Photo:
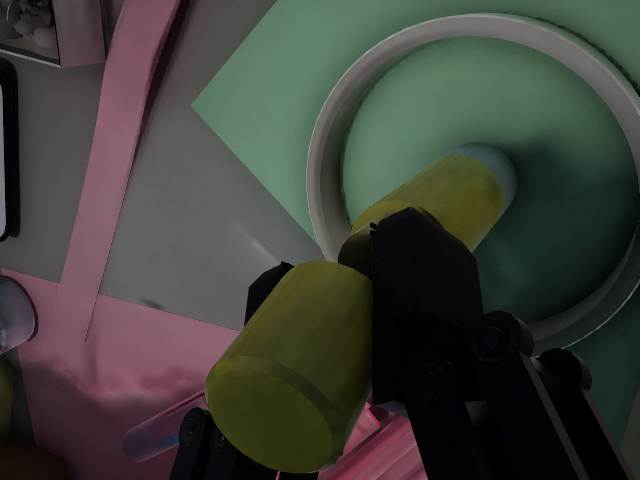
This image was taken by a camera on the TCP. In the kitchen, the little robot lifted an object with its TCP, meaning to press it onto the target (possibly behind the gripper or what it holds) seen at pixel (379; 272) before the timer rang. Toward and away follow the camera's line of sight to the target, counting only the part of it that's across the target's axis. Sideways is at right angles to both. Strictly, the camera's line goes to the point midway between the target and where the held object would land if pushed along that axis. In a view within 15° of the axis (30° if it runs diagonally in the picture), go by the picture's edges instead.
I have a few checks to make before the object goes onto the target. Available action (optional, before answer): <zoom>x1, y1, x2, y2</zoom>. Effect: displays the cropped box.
<zoom>170, 140, 510, 480</zoom>
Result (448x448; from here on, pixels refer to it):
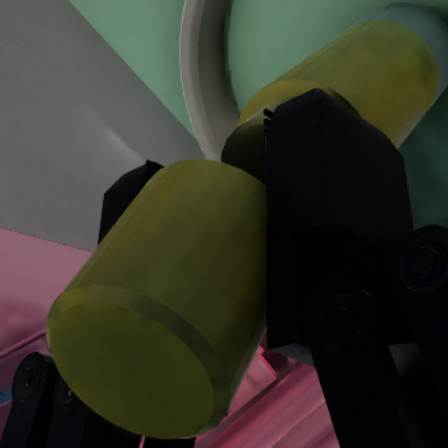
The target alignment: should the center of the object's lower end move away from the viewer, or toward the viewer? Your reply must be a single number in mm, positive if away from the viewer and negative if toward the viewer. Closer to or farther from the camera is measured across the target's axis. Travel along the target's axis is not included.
-3
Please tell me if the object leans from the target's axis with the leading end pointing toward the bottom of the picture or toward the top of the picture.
Up
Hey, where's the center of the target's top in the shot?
(275, 175)
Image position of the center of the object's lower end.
(217, 231)
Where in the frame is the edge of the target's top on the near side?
(315, 137)
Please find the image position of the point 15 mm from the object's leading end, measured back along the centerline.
(166, 313)
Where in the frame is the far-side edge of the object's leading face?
(173, 270)
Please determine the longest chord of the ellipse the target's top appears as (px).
124
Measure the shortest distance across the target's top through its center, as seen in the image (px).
104
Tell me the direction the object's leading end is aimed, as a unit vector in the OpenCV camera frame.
[0.39, -0.51, 0.77]
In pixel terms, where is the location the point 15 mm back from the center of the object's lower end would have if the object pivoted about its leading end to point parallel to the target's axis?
(156, 289)
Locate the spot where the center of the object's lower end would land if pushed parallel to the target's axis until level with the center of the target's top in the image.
(260, 190)
